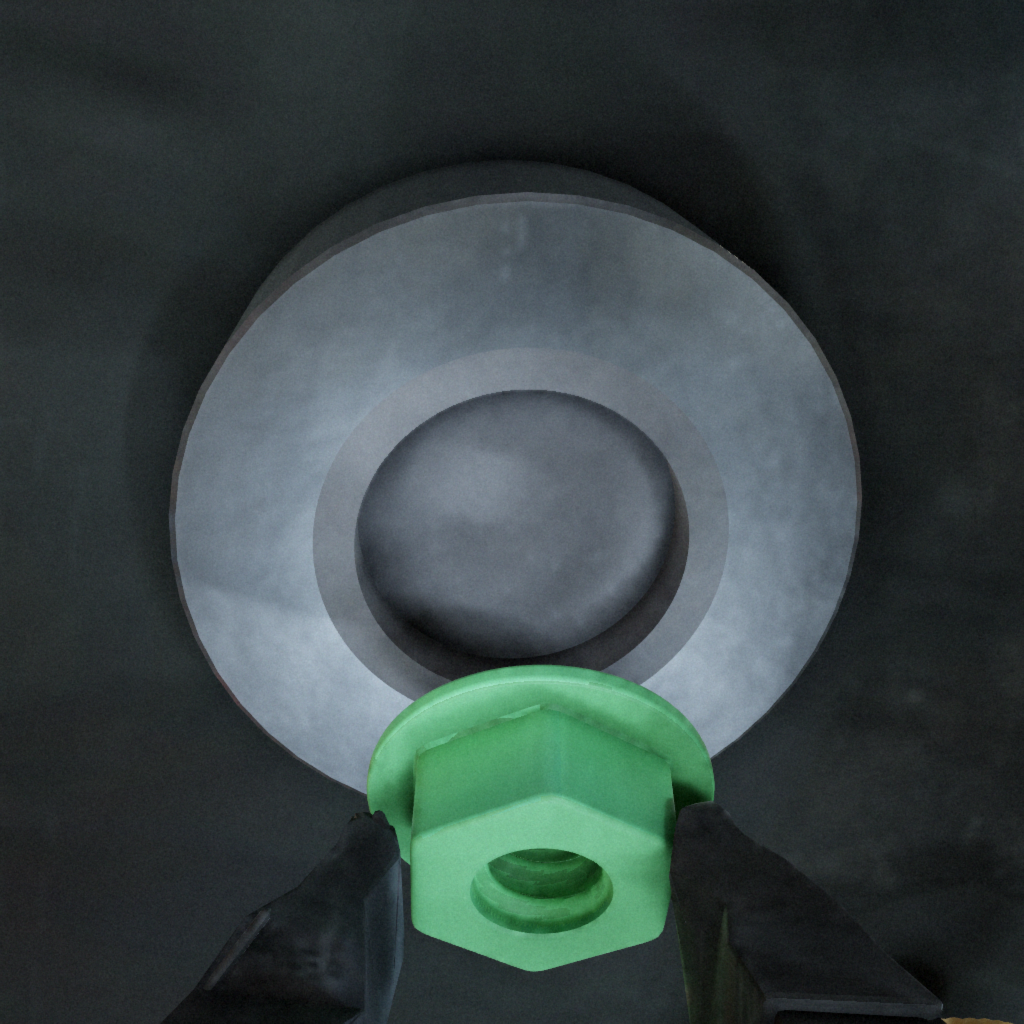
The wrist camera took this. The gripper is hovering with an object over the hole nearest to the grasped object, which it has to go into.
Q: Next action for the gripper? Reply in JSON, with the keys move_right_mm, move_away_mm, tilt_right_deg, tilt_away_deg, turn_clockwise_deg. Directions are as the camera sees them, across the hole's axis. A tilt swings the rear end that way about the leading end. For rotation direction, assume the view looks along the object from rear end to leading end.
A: {"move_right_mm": 2.6, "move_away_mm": -15.0, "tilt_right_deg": 7, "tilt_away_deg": -11, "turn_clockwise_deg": 0}

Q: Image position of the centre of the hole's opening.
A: (523, 550)

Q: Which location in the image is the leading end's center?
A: (539, 784)

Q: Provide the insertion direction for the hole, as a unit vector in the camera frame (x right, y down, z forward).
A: [-0.08, -0.41, 0.91]

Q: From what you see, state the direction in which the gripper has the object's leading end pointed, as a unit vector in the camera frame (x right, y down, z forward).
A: [0.01, -0.60, 0.80]

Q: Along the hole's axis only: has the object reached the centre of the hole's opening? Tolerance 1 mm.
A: No

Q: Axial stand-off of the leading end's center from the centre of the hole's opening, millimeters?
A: 22 mm

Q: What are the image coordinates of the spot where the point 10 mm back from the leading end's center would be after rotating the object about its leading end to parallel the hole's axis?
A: (550, 853)

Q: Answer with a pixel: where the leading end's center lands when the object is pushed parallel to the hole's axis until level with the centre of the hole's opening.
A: (521, 665)
